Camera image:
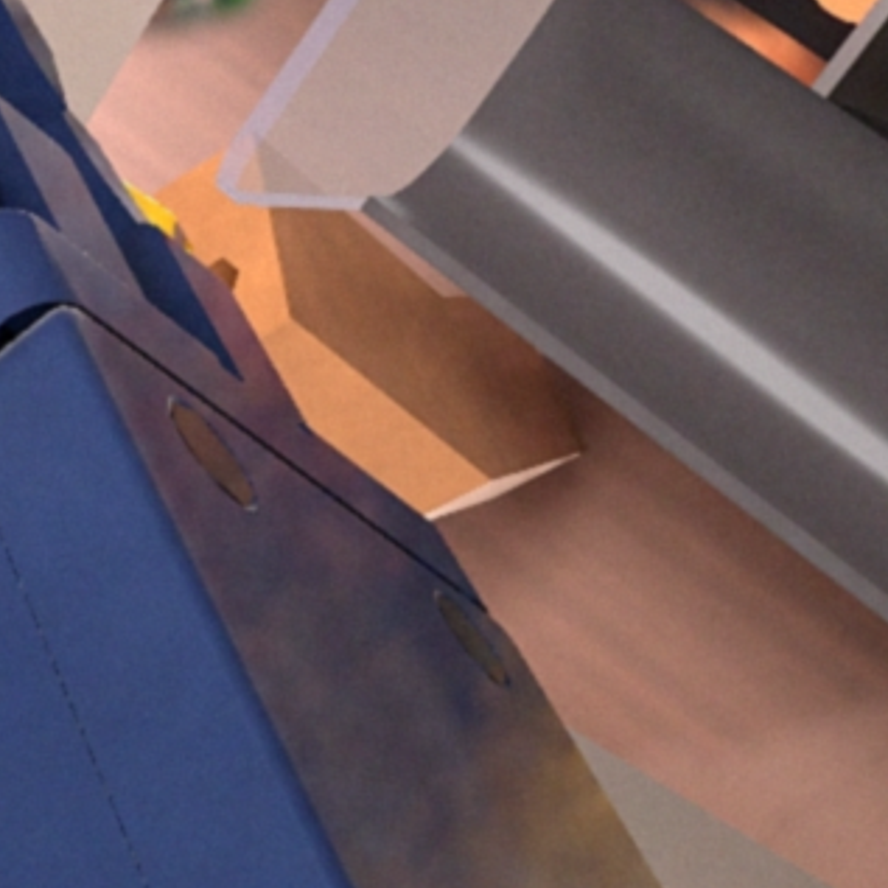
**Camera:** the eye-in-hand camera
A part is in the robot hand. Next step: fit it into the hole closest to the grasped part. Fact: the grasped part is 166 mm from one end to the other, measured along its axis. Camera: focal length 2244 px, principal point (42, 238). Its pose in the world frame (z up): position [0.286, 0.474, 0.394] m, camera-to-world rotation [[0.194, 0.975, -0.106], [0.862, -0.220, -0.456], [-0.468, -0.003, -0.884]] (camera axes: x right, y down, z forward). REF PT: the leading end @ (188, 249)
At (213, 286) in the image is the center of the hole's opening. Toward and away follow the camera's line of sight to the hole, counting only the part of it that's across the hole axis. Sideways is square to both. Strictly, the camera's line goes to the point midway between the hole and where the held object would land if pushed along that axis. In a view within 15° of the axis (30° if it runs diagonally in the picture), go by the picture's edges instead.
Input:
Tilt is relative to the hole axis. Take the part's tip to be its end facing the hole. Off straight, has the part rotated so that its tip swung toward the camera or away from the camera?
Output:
Away from the camera
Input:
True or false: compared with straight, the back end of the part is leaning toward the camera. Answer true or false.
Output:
true
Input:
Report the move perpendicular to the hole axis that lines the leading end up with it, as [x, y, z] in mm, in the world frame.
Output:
[4.4, 2.5, 3.4]
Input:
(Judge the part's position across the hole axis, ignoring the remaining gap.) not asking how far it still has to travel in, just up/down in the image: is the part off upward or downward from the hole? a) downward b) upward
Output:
b
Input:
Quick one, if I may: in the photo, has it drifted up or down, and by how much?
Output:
Up, 1.9 mm
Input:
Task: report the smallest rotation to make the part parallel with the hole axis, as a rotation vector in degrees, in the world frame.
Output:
[11, -18, 4]
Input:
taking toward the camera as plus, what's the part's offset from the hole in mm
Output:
-5.8 mm
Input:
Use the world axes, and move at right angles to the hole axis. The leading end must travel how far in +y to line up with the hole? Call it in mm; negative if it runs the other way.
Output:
2.5
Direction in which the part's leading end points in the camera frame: [0.48, 0.26, 0.84]
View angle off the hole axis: 49 degrees
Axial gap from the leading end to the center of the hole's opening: 3.1 mm
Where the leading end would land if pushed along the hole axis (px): (201, 259)
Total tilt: 21 degrees
